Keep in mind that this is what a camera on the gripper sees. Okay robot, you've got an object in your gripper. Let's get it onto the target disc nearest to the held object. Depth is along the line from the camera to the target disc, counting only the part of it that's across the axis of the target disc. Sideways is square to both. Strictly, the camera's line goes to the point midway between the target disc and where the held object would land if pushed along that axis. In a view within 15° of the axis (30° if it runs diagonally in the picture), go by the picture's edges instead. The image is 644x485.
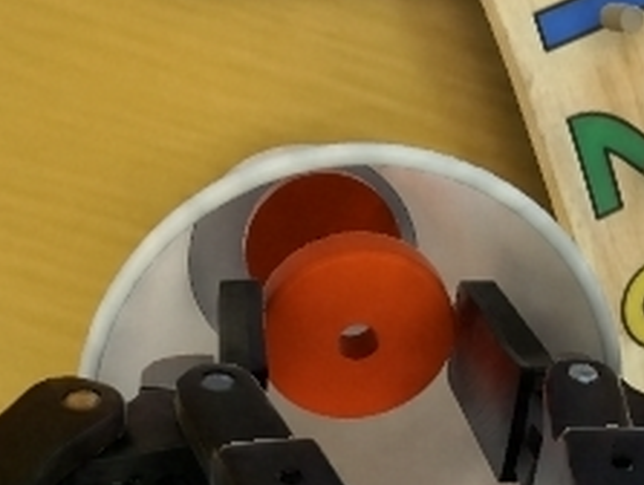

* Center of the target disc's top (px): (324, 252)
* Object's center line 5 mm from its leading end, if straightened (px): (355, 323)
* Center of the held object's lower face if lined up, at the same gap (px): (346, 306)
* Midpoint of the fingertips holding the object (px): (353, 324)
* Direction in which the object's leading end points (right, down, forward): [0.01, -0.36, 0.93]
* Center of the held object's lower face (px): (351, 315)
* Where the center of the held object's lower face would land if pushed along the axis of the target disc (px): (328, 259)
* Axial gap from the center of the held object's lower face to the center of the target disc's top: 40.2 mm
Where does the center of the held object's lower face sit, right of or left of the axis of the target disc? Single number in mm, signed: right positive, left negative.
0.2
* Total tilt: 12.3°
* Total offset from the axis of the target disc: 2.2 mm
